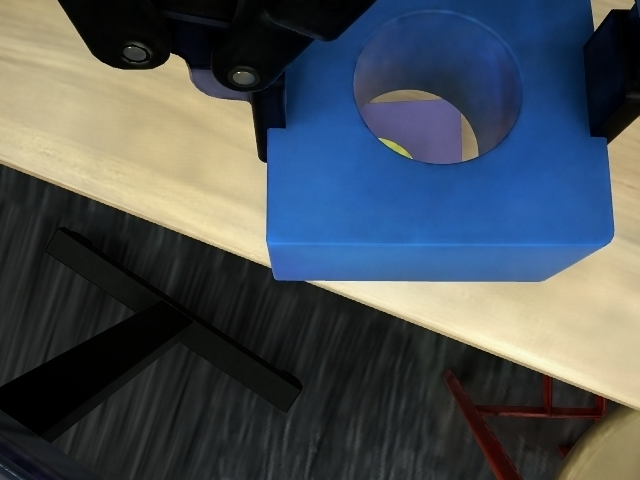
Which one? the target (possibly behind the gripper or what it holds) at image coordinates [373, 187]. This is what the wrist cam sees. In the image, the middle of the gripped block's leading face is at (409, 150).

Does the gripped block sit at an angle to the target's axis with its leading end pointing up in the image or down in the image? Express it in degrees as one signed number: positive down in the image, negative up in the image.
20
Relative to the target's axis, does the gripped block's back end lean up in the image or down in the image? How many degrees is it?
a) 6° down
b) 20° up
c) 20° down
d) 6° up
b
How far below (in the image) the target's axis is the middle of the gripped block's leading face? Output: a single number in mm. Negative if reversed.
-11.2
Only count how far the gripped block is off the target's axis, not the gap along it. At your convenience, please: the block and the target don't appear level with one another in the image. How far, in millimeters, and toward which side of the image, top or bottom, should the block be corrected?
Toward the bottom, 11.2 mm
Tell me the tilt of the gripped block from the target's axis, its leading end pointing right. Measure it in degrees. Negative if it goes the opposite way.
-7
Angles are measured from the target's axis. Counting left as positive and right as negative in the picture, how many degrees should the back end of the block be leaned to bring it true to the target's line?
7°
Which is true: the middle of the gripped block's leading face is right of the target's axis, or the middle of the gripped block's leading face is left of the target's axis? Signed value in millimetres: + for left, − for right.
-11.3
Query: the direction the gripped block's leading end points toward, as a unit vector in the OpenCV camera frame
[-0.03, 0.25, 0.97]
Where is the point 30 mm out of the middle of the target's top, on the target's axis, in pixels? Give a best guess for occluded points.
(371, 188)
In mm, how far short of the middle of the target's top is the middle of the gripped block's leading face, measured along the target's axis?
Unclear from nearly end-on: probably 42 to 67 mm. A side view would help.
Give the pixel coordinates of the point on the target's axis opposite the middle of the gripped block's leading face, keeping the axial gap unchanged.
(369, 189)
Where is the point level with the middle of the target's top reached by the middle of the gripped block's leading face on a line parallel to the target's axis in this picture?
(403, 157)
